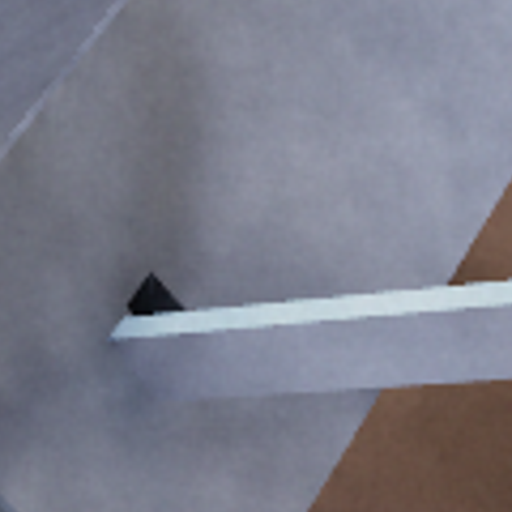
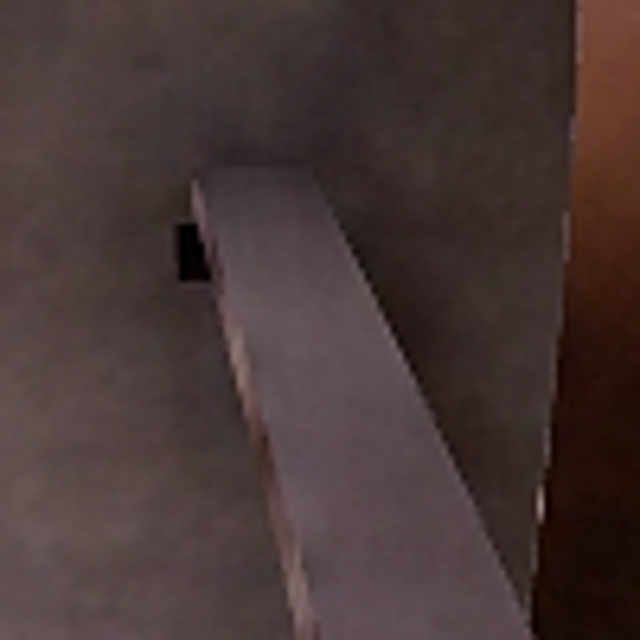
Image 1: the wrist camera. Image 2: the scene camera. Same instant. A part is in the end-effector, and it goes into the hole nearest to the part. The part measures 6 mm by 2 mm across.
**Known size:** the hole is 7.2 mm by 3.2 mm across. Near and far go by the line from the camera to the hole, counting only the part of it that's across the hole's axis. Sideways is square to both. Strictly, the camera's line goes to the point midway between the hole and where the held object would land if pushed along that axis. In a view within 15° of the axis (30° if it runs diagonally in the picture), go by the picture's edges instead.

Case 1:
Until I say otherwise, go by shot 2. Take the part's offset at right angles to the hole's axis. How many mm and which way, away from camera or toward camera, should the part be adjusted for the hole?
3.2 mm away from the camera.
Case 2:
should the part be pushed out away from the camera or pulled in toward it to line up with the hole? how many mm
pushed out away from the camera, 3.2 mm
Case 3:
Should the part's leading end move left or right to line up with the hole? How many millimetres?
left, 1.3 mm
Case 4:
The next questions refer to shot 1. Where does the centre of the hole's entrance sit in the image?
[170, 323]
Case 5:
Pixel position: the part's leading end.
[142, 360]
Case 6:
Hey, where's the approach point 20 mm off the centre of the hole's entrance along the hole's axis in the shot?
[372, 301]
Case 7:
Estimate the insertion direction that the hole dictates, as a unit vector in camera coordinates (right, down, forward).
[-0.80, 0.17, 0.58]
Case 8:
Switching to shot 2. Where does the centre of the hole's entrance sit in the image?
[245, 249]
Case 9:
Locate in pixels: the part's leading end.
[251, 187]
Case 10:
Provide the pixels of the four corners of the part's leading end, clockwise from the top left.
[194, 167], [310, 169], [308, 206], [192, 205]
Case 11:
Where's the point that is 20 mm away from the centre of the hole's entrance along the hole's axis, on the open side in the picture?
[298, 428]
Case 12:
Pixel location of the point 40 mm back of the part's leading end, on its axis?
[408, 622]
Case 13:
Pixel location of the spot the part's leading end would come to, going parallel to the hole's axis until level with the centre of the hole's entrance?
[251, 186]
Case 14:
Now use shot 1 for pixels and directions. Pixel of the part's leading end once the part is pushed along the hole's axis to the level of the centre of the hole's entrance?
[140, 360]
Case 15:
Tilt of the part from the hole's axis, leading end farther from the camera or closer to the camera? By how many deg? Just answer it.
farther, 1°
